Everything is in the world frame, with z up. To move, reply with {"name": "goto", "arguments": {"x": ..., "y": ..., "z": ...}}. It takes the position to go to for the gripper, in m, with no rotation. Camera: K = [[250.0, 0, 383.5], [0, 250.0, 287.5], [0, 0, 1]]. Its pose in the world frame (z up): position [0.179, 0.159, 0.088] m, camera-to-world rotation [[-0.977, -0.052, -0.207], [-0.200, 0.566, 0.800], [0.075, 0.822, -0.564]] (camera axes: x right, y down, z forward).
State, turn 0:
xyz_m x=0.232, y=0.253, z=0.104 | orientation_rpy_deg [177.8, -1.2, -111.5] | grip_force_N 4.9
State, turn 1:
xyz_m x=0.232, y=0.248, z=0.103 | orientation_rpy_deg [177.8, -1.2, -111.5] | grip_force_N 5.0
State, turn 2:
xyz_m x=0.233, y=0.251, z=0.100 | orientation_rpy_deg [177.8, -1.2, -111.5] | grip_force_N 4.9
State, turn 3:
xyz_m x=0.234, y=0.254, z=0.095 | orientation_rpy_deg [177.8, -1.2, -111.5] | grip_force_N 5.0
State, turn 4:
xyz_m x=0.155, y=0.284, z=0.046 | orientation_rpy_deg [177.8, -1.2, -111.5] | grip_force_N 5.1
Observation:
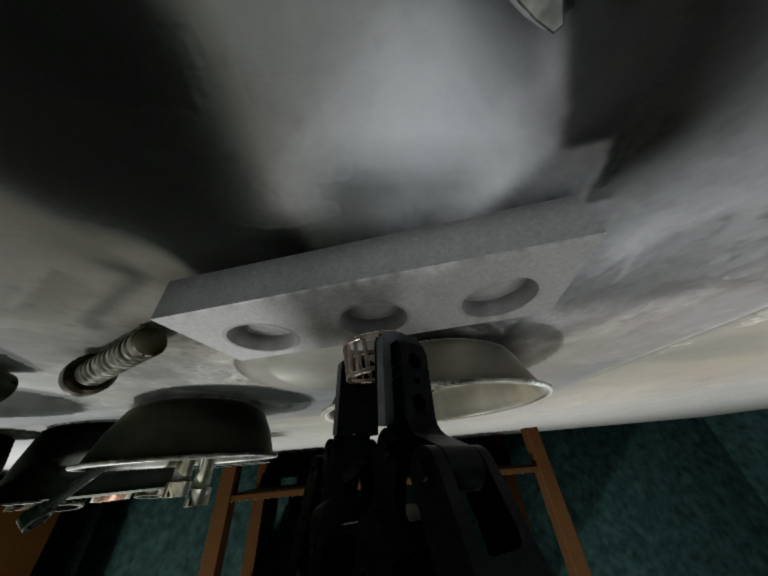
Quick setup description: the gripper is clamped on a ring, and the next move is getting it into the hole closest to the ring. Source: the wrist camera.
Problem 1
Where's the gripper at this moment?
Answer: x=0.155, y=0.284, z=0.046
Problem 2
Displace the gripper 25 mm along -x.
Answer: {"name": "goto", "arguments": {"x": 0.130, "y": 0.284, "z": 0.046}}
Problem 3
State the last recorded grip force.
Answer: 5.1 N
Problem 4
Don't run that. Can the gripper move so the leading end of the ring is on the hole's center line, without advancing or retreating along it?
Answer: {"name": "goto", "arguments": {"x": 0.155, "y": 0.282, "z": 0.046}}
